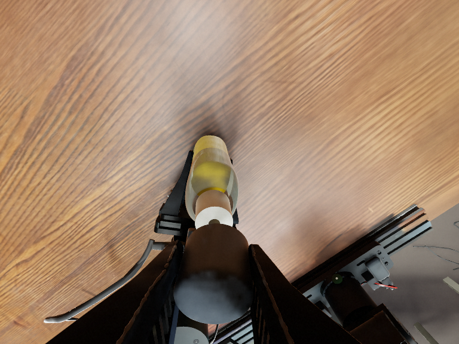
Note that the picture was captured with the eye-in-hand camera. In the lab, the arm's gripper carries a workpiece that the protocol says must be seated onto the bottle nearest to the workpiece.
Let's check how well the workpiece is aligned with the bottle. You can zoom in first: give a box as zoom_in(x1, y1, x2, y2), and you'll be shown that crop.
zoom_in(150, 160, 330, 340)
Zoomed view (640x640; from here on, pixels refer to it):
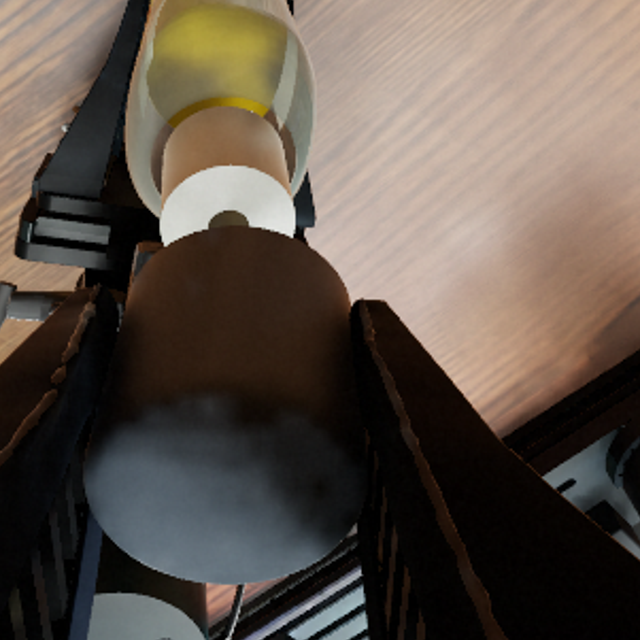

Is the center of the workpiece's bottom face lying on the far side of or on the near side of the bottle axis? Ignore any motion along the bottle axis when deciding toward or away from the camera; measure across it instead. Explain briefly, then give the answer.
Leading end at x=239, y=320, bottle at x=228, y=227
Gap along the axis ≈ 35.1 mm
Pushed straight on, it lands at x=229, y=186
Its miss has a component of 40.6 px to the near side
Scale that way ≈ 4.48 px/mm
Offset = 40.6 / 4.48 = 9.1 mm
Answer: near side

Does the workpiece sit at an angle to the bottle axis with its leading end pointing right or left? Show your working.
Leading end at x=239, y=320
20 mm back along its center line: x=229, y=445
If it were straight, that would be at x=248, y=444
The difference has a component of 19.4 px left
At about 8.67 px/mm, that's 19.4 / 8.67 = 2.2 mm
Its rear end leans asin(2.2 / 20) = 6° that way, so its leading end points right
Answer: right
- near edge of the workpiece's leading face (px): x=233, y=225
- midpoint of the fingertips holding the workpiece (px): x=238, y=336
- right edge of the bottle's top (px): x=296, y=221
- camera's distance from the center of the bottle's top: 14.2 cm
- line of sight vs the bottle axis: 35°
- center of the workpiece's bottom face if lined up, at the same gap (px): x=238, y=370
